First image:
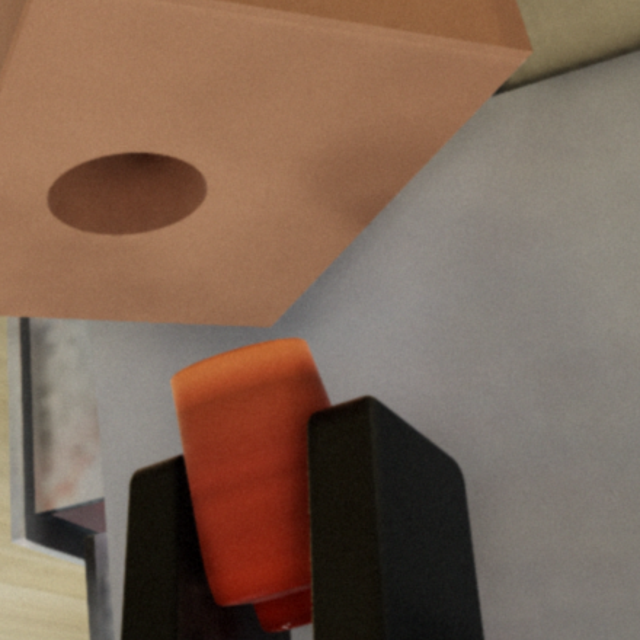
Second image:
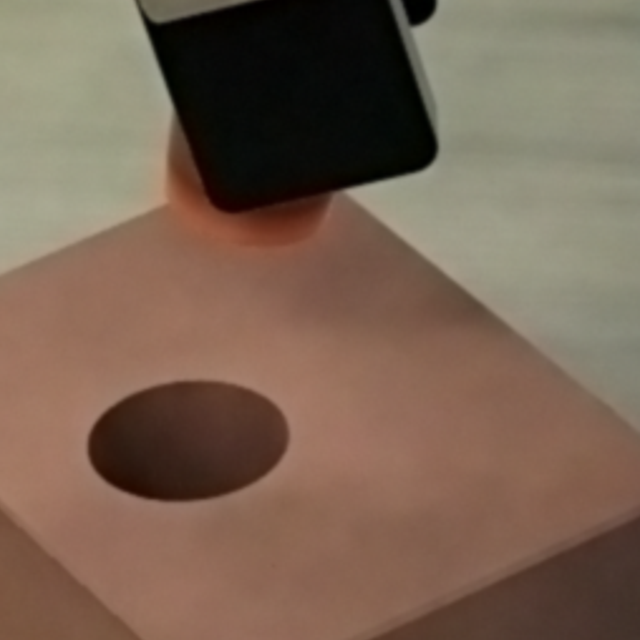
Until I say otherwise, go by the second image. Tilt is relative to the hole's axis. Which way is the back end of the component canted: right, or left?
It's canted right.

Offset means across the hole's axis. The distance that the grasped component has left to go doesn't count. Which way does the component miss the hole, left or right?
right

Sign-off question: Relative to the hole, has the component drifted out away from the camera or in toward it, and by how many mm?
Out away from the camera, 7 mm
